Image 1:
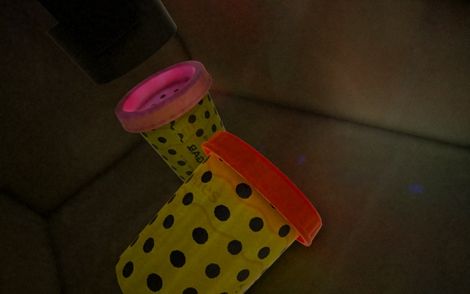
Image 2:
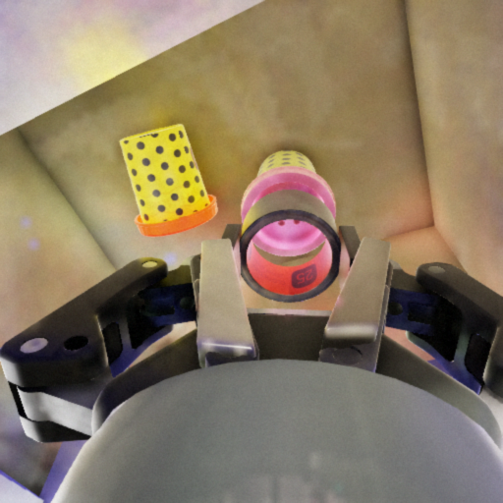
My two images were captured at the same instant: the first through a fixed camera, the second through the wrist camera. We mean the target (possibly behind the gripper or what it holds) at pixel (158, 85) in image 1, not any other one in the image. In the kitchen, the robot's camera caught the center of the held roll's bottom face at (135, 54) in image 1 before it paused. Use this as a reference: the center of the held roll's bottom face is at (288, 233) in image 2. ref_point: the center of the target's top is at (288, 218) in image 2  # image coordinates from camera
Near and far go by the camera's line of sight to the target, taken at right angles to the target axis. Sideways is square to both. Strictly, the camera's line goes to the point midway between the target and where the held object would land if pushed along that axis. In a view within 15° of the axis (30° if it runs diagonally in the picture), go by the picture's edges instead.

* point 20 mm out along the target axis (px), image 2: (288, 237)
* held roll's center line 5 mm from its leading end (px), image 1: (128, 44)
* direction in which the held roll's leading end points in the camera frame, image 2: [0.08, -0.46, 0.88]
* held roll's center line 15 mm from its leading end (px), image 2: (288, 247)

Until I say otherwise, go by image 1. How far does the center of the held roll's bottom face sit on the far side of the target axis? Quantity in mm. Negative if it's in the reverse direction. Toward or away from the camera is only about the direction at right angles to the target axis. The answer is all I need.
-0.1
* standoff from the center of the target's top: 17.7 mm
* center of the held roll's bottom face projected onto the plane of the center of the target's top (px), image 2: (288, 216)
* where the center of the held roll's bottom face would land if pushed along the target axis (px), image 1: (156, 86)
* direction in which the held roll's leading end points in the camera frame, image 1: [0.45, 0.66, 0.60]
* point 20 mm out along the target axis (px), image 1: (134, 48)

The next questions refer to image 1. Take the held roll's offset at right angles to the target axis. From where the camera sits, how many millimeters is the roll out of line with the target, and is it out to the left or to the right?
0.8 mm, to the left

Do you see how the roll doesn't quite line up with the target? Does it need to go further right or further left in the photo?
It needs to go further right.

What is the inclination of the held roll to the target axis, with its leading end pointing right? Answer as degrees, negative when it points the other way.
5

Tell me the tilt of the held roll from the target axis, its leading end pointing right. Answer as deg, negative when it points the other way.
5
